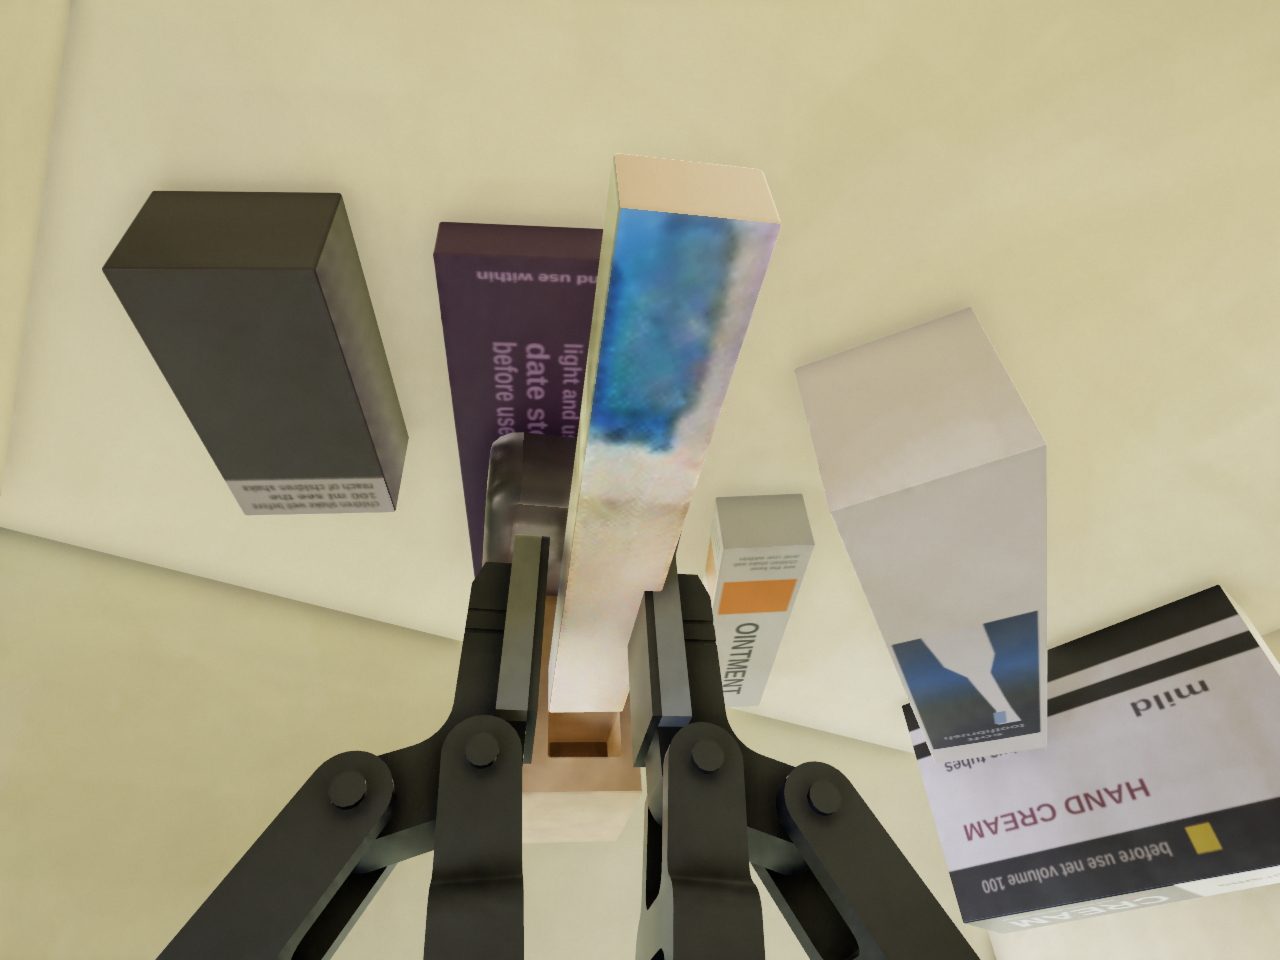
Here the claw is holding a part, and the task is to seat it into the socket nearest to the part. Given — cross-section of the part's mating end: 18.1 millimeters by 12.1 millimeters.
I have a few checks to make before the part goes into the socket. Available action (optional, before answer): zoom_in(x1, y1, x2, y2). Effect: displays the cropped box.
zoom_in(410, 520, 700, 810)
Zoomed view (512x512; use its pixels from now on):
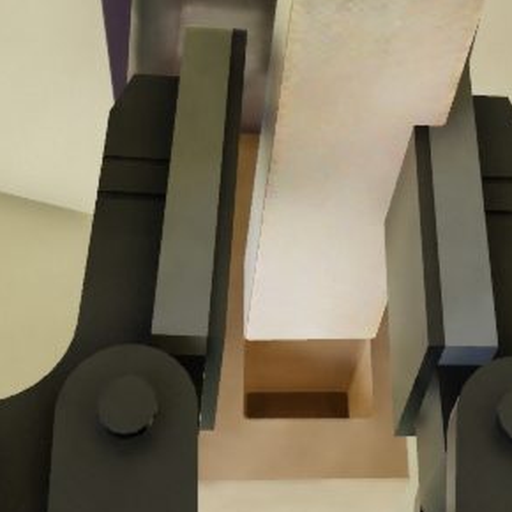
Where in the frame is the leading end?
(309, 299)
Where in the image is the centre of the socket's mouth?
(308, 374)
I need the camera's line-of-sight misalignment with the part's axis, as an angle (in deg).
25 degrees
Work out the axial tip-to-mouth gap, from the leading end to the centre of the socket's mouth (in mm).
16.5 mm
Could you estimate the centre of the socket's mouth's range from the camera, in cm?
20.5 cm
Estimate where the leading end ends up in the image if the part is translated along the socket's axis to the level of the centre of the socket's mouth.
(297, 345)
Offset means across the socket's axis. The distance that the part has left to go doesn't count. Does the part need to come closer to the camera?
Yes.
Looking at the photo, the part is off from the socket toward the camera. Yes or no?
No
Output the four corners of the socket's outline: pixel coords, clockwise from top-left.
(244, 332), (369, 332), (373, 418), (243, 419)
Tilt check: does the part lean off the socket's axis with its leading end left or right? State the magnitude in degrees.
right, 1 degree
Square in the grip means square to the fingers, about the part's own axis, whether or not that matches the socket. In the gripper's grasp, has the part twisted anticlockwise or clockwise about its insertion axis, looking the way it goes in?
Anticlockwise
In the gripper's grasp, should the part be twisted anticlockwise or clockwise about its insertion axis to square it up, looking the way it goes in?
Clockwise
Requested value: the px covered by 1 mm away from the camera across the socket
6.7
